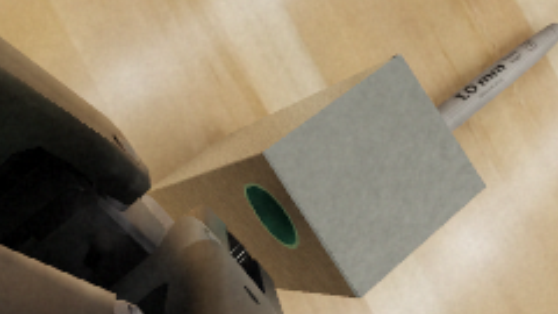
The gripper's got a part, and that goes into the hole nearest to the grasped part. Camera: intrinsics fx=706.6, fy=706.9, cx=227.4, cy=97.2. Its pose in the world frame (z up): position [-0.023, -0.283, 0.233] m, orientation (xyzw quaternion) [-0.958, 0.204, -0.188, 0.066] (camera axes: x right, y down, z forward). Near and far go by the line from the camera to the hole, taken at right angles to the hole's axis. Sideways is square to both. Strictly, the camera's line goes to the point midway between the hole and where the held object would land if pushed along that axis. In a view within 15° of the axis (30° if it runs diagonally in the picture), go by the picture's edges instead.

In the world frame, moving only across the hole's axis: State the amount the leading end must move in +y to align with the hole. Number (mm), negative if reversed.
0
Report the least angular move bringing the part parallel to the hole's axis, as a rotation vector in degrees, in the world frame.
[0, 0, -7]
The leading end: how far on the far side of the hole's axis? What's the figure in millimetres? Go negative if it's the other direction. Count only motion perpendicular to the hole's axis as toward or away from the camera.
0
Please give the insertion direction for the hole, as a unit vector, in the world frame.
[0.99, 0.16, 0.00]
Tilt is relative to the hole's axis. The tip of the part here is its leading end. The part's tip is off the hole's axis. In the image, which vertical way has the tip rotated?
Up
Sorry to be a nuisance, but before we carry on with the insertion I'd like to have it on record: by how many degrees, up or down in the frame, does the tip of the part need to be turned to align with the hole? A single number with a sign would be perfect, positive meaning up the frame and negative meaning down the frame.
-7°
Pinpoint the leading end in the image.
(233, 245)
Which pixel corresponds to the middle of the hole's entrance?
(270, 214)
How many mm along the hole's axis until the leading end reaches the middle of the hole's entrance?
11 mm
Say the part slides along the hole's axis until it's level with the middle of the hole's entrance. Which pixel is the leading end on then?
(271, 215)
